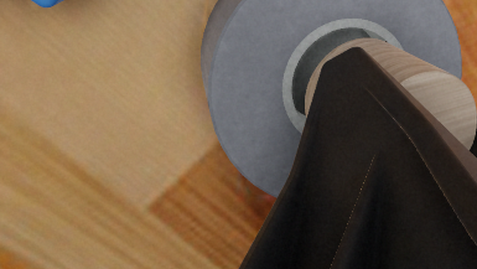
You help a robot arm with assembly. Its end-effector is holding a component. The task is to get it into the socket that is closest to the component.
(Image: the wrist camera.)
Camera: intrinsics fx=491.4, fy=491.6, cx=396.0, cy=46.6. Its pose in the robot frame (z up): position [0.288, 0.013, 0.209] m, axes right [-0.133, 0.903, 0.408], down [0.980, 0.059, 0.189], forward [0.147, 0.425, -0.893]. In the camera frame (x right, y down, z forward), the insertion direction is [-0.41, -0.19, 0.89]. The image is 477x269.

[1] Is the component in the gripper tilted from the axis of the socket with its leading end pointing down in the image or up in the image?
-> Up
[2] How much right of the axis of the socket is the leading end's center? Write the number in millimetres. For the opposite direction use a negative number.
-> -0.4
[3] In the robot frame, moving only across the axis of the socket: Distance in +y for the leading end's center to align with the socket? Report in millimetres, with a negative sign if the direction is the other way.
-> 0.4
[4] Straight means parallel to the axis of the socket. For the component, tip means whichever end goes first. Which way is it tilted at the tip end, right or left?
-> left
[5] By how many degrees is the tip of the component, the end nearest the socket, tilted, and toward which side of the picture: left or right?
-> 8° to the left
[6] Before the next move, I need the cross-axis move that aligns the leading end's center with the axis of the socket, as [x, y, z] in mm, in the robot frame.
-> [-0.1, 0.4, 0.0]
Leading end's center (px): (359,94)
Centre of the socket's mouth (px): (349,84)
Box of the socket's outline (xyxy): [292, 27, 401, 139]
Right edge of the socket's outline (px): (402,78)
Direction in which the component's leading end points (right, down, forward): [-0.53, -0.26, 0.81]
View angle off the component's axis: 35°
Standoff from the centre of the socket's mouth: 9.2 mm
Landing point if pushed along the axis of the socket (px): (348,85)
